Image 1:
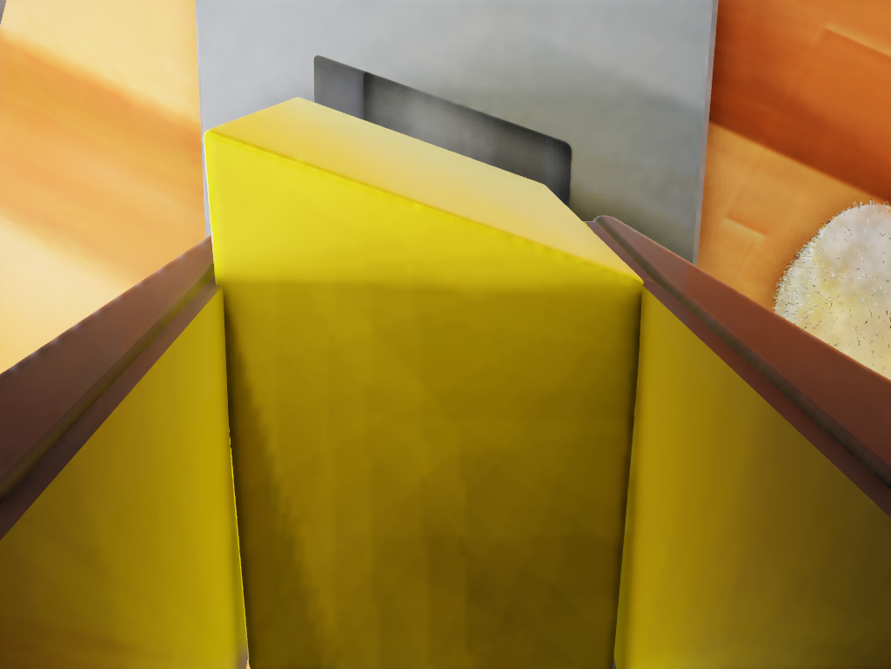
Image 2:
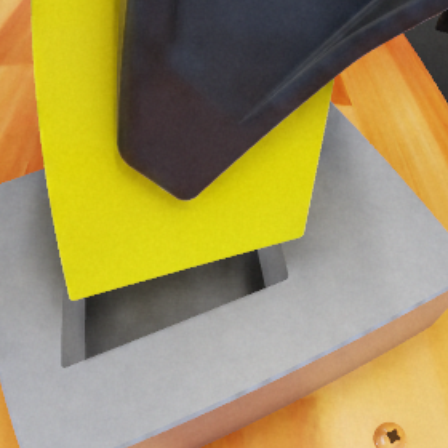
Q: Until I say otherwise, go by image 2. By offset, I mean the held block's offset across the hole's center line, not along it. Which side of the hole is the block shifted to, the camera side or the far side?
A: The far side, 1.3 mm.
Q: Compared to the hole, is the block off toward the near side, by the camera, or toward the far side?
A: Toward the far side, 1.3 mm.
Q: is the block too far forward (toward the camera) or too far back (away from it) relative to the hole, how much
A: too far back, 1.3 mm
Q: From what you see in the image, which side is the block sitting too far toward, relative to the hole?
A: The right
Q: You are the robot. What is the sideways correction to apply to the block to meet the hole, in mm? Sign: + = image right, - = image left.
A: -3.2 mm
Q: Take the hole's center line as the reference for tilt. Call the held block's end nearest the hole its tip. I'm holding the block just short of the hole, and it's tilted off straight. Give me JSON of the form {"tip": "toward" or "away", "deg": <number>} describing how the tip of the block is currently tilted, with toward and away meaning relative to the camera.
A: {"tip": "toward", "deg": 16}
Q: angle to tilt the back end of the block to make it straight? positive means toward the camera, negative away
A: +16°
